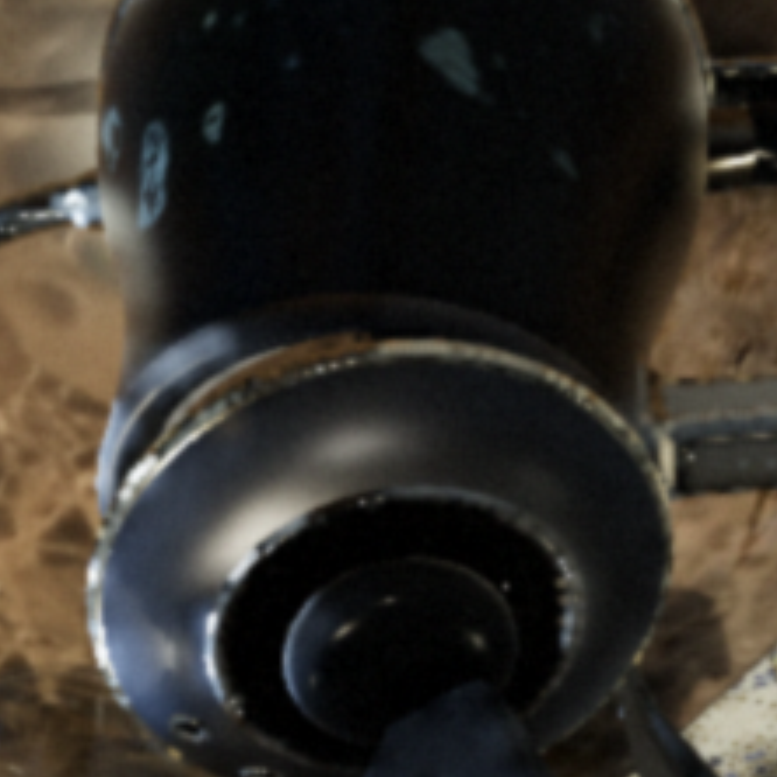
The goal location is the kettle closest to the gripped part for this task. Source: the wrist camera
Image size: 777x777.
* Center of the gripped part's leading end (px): (373, 545)
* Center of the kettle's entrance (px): (371, 537)
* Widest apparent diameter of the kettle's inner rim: 515 px
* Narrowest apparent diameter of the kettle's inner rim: 351 px
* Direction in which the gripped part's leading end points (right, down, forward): [-0.18, -0.38, 0.91]
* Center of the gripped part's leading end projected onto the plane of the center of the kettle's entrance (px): (380, 460)
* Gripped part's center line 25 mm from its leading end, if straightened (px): (363, 687)
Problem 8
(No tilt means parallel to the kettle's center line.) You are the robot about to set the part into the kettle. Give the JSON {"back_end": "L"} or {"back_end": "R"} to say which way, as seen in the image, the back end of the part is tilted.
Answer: {"back_end": "R"}
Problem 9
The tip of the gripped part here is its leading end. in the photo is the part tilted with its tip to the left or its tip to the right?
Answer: left
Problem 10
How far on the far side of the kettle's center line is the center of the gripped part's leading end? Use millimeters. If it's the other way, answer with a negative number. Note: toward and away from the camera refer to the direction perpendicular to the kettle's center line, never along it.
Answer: -17.5
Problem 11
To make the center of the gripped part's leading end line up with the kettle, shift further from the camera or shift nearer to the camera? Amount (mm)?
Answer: Further, 17.5 mm
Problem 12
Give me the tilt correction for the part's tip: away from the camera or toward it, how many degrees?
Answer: Toward the camera, 12°
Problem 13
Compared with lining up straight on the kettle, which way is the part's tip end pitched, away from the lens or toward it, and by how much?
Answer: Away from the lens, 12°
